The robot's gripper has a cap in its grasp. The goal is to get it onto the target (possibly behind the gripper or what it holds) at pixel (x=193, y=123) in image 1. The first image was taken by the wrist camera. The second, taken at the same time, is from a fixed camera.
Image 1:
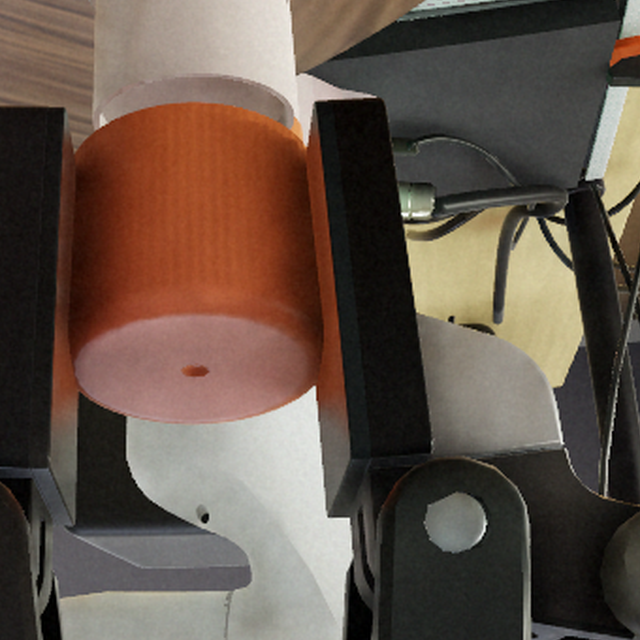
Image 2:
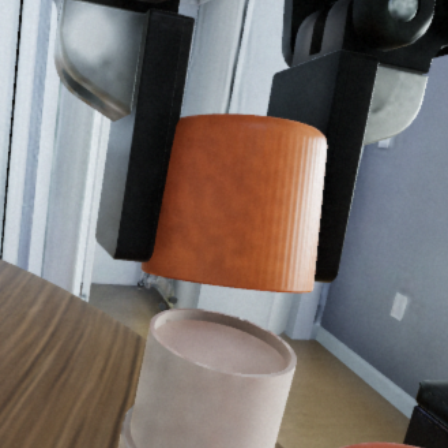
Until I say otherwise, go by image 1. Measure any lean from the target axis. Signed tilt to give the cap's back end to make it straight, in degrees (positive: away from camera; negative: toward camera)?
+13.8°
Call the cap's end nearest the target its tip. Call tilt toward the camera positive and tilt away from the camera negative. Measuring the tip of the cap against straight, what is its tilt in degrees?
-13.8°
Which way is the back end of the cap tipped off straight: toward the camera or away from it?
The back end is tipped toward the camera.
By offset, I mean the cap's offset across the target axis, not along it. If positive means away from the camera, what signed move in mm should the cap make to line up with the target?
+3.3 mm
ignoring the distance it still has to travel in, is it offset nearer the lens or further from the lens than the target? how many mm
nearer the lens, 3.3 mm
